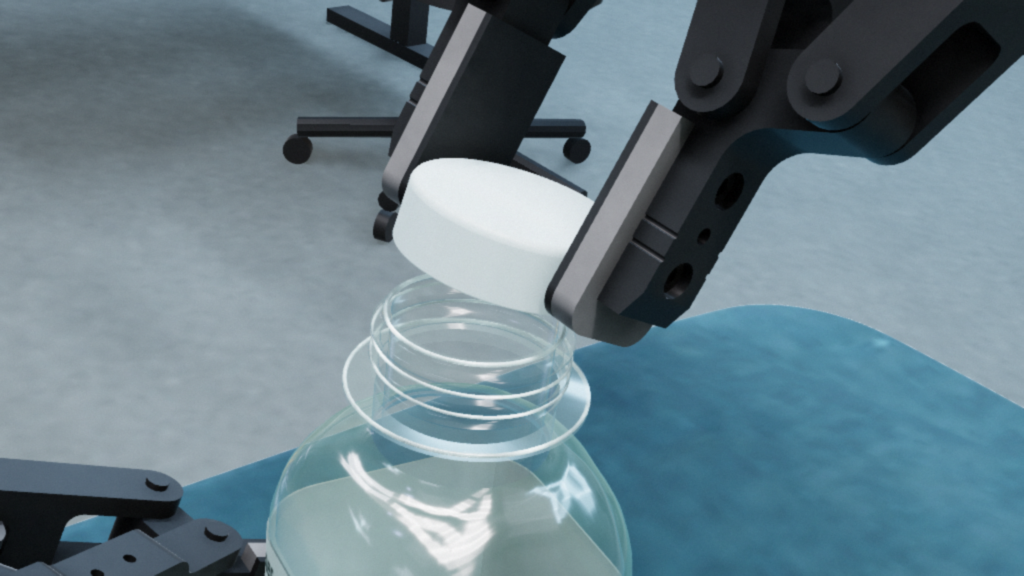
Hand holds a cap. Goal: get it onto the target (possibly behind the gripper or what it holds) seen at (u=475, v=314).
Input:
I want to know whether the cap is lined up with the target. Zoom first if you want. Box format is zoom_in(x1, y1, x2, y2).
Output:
zoom_in(290, 110, 670, 490)
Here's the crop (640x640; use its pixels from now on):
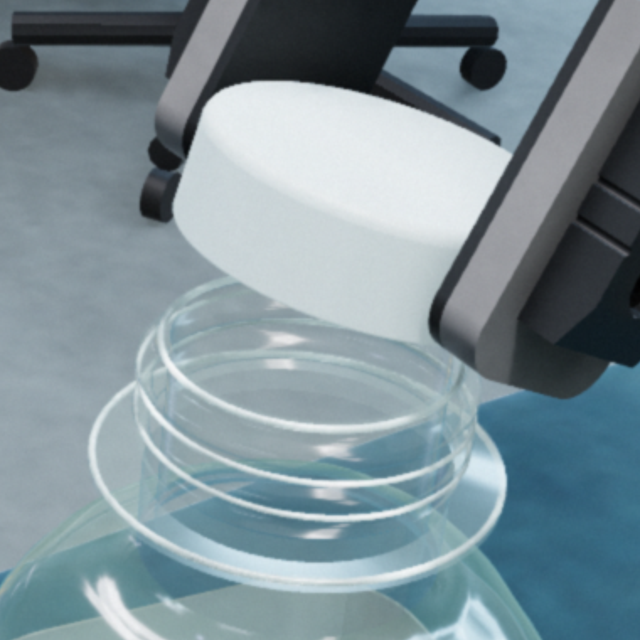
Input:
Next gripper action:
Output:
Tilt the cap's top 10 degrees to the left and 6 degrees nearer to the camera, pivoting on its leading end. Shift the cap 3.3 mm to the left and 5.4 mm nearer to the camera. Then slide it straight on.
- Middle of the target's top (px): [312, 343]
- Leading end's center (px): [355, 257]
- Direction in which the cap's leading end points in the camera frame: [-0.30, 0.88, 0.36]
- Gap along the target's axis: 7.8 mm
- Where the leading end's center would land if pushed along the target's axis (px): [347, 322]
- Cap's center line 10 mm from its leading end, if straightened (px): [366, 169]
